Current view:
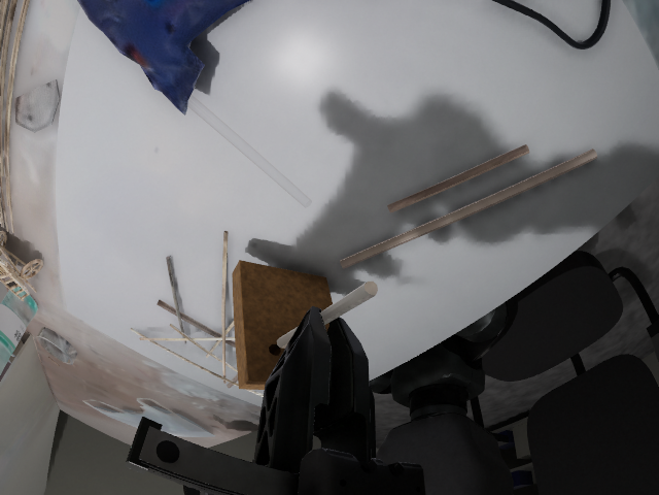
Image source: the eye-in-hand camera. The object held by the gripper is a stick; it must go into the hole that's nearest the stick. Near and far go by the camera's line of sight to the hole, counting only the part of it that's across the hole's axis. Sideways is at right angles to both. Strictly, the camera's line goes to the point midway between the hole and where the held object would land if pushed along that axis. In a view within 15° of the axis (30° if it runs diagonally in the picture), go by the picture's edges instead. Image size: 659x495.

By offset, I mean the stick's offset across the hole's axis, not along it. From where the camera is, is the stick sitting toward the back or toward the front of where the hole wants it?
front
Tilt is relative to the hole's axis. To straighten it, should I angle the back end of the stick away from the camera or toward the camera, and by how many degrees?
Away from the camera, 8 degrees
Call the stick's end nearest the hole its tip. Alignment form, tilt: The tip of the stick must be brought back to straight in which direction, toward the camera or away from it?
The tip must be brought back 8° toward the camera.
